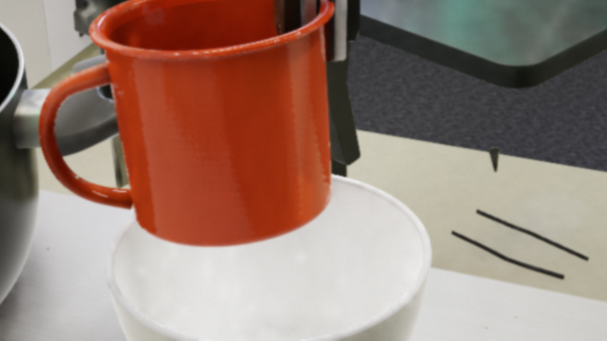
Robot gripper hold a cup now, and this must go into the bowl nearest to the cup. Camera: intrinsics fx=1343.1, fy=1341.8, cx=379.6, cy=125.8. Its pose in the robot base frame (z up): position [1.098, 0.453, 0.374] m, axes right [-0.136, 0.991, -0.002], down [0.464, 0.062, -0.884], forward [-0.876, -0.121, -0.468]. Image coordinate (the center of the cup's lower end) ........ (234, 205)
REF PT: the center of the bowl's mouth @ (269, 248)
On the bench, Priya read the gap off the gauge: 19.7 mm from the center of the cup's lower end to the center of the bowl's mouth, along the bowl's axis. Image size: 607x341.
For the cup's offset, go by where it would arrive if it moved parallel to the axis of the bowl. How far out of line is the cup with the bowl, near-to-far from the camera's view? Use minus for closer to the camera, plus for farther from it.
+2.5 mm
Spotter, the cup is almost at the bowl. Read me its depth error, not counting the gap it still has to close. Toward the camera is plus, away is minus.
-2.5 mm
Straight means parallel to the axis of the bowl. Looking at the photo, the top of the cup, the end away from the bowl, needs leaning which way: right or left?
right
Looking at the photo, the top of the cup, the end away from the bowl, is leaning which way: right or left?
left
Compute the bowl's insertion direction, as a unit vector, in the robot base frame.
[0.00, 0.00, -1.00]
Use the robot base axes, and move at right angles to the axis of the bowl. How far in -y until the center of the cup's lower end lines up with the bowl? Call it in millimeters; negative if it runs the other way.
-13.4
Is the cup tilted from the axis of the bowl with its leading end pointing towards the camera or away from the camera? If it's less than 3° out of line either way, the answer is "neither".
Towards
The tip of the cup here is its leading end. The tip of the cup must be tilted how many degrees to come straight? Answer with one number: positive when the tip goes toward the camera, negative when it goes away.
-6°
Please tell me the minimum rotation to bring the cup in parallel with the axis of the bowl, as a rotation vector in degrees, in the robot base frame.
[-4, 5, 0]
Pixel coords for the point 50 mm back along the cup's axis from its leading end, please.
(221, 88)
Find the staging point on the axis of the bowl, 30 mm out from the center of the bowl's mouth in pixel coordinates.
(266, 184)
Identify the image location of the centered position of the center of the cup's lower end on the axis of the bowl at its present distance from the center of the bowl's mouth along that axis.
(267, 206)
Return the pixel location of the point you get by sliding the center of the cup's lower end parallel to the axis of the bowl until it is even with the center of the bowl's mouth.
(236, 247)
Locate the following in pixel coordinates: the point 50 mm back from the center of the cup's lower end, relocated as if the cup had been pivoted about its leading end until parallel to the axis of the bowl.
(227, 93)
